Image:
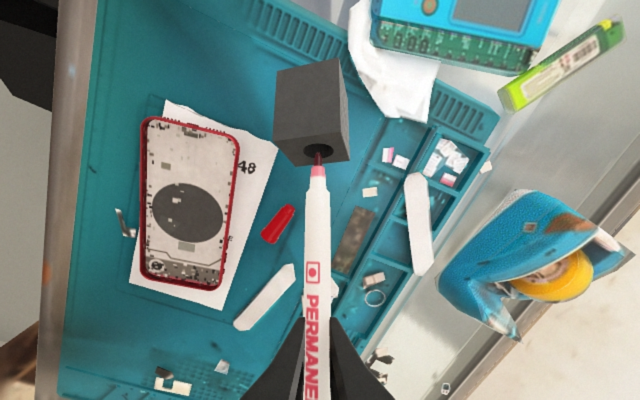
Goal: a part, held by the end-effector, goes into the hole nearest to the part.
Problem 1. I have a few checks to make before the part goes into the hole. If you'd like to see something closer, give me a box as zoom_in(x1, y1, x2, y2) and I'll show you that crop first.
zoom_in(280, 130, 380, 230)
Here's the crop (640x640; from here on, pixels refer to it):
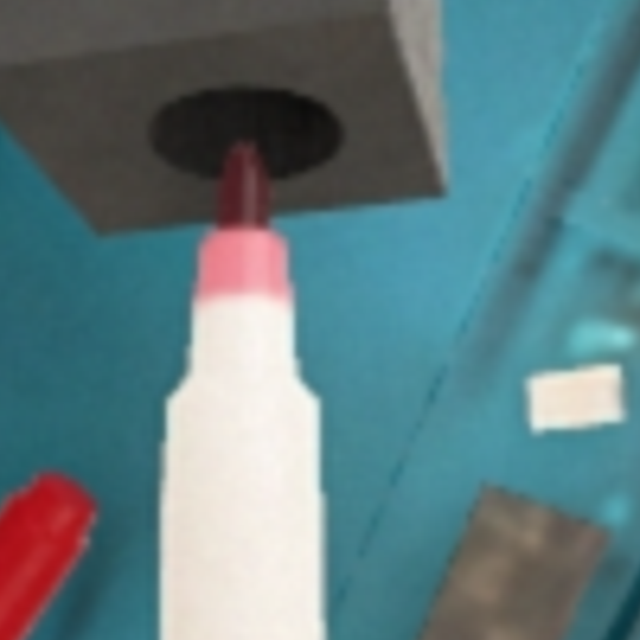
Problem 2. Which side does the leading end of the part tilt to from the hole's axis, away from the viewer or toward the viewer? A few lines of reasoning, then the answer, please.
If it were straight, the part would be seen about 62° from end-on
It's seen about 66° from end-on
Its rear end leans 66 - 62 = 4° away from the viewer, so its leading end points toward the viewer
=> Toward
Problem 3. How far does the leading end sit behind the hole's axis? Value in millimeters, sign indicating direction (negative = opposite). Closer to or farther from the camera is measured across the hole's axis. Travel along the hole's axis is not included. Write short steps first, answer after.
Leading end at (244, 143), hole at (245, 137)
Gap along the axis ≈ 0.8 mm
Pushed straight in, it lands at (244, 134)
Its miss has a component of 2.3 px toward the viewer
Scale that way ≈ 6.0 px/mm
Offset = 2.3 / 6.0 = 0.4 mm
=> -0.4
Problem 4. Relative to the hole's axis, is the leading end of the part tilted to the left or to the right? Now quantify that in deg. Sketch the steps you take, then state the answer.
Leading end at (244, 143)
30 mm back along its center line: (241, 511)
If it were straight, that would be at (242, 505)
The difference has a component of 0.8 px to the left
At about 13.25 px/mm, that's 0.8 / 13.25 = 0.1 mm
Its rear end leans asin(0.1 / 30) = 0° that way
=> 0°
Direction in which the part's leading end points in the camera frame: [0.00, -0.98, 0.22]
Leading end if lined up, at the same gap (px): (245, 146)
